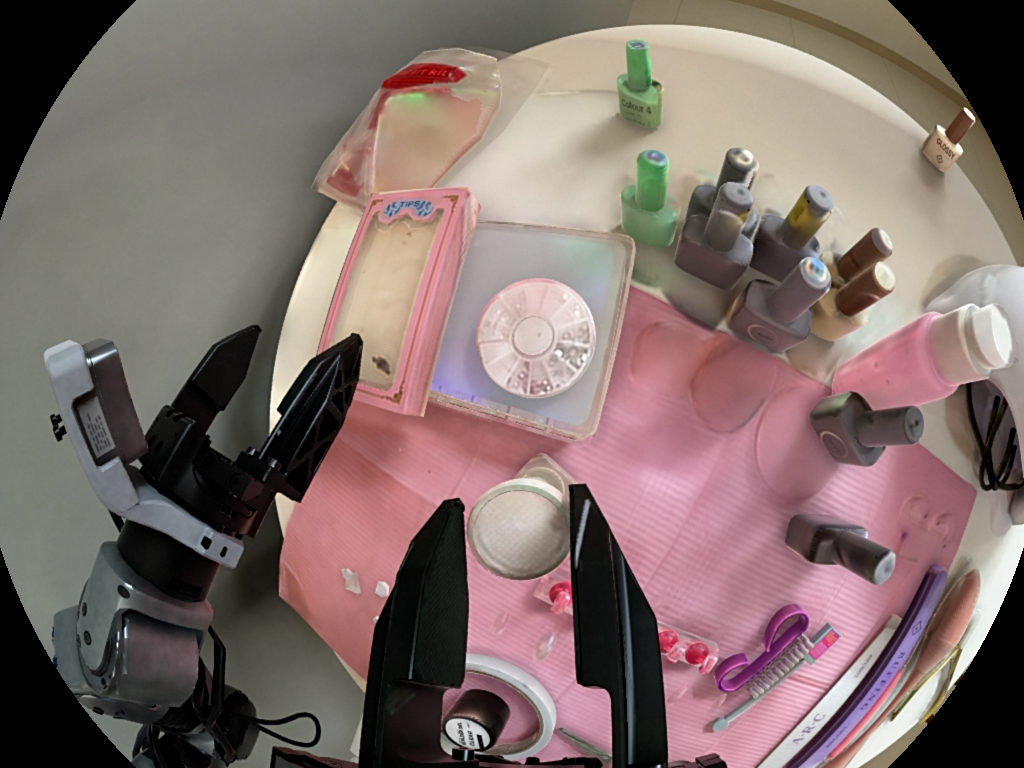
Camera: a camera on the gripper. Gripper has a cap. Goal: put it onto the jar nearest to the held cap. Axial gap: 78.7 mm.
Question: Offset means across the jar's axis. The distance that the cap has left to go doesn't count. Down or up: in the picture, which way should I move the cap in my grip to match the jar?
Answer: down
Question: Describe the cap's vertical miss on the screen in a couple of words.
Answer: Too far up
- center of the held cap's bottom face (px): (523, 528)
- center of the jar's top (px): (538, 492)
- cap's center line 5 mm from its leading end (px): (520, 532)
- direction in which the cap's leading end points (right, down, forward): [0.19, 0.09, 0.98]
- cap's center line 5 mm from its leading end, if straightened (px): (518, 532)
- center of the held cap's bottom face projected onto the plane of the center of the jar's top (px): (562, 489)
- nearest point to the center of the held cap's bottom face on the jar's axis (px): (482, 529)
